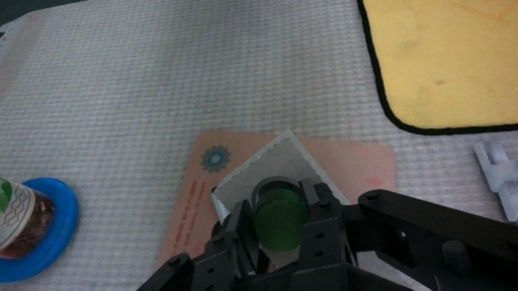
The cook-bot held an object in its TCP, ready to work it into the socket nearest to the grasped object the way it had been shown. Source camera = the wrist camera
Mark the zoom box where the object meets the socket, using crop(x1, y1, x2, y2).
crop(240, 160, 350, 270)
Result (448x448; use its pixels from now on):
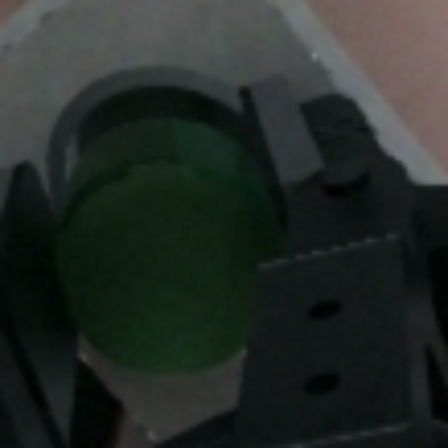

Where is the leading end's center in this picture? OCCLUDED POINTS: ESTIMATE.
(165, 215)

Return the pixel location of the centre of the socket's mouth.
(167, 182)

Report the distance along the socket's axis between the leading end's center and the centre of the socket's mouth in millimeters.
7.2 mm

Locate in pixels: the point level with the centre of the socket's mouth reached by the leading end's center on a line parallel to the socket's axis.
(168, 193)

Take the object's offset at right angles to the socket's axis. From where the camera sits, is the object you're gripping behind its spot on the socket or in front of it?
Behind

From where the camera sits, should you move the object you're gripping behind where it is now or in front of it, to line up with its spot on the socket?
In front

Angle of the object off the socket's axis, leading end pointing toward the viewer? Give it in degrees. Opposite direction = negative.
-3

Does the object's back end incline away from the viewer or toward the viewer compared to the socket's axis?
Toward
